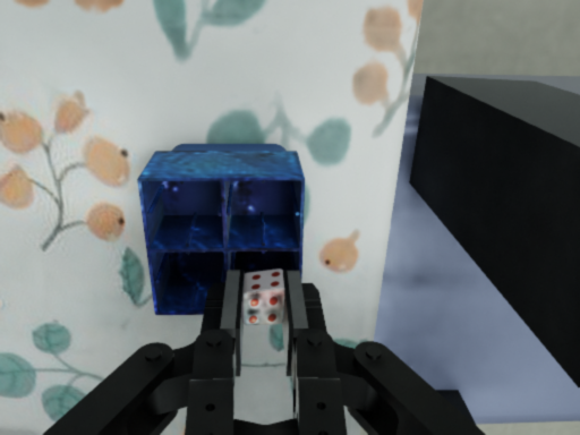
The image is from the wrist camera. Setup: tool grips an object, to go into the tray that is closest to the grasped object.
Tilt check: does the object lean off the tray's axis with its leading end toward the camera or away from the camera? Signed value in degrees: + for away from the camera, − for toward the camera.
-1
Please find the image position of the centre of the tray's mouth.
[263, 282]
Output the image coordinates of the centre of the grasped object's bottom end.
[263, 285]
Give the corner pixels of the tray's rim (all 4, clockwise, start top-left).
[227, 251], [299, 251], [297, 310], [229, 312]
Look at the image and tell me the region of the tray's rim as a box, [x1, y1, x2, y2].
[227, 251, 299, 312]
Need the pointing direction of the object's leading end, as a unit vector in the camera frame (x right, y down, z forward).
[-0.06, -0.42, 0.91]
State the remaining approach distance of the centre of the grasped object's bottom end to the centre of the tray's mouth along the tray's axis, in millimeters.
2.6 mm
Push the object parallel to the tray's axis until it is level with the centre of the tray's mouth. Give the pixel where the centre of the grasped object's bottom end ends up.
[263, 282]
